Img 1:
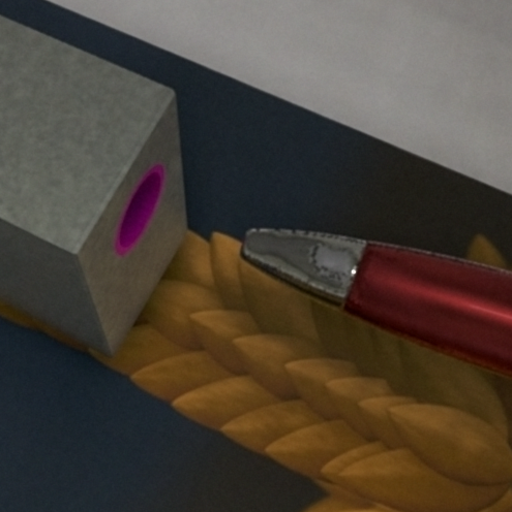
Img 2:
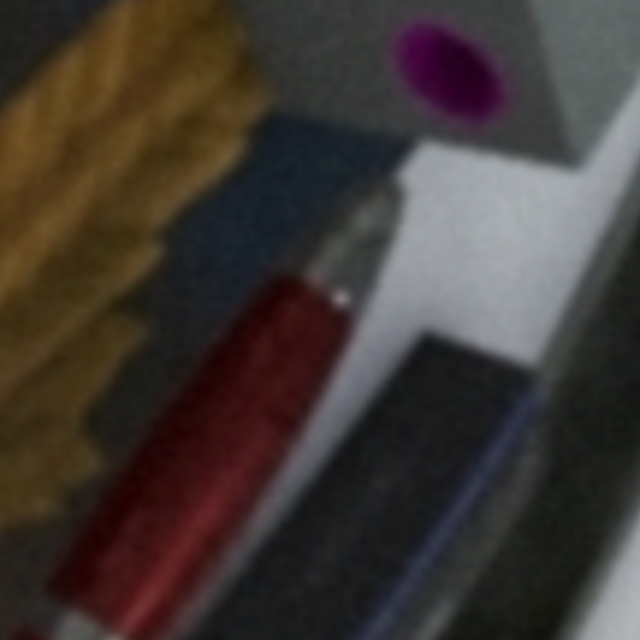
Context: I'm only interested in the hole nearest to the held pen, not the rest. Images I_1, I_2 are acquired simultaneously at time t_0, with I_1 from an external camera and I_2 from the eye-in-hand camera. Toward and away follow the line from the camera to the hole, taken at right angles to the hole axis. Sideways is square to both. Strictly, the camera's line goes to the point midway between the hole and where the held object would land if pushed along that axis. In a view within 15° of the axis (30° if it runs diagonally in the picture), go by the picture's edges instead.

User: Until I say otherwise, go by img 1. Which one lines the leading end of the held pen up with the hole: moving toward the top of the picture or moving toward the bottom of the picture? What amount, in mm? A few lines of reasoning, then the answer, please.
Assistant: Leading end at [243, 243], hole at [140, 210]
Gap along the axis ≈ 15.4 mm
Pushed straight in, it lands at [144, 197]
Its miss has a component of 14.0 px toward the top of the picture
Scale that way ≈ 7.29 px/mm
Offset = 14.0 / 7.29 = 1.9 mm
Final answer: 1.9 mm down
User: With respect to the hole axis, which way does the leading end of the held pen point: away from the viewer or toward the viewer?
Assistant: Toward
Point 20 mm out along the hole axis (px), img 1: [268, 270]
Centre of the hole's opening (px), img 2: [449, 74]
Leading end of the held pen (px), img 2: [391, 182]
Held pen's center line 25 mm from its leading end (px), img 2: [260, 382]
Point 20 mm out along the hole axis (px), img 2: [350, 199]
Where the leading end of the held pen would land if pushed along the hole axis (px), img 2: [465, 86]
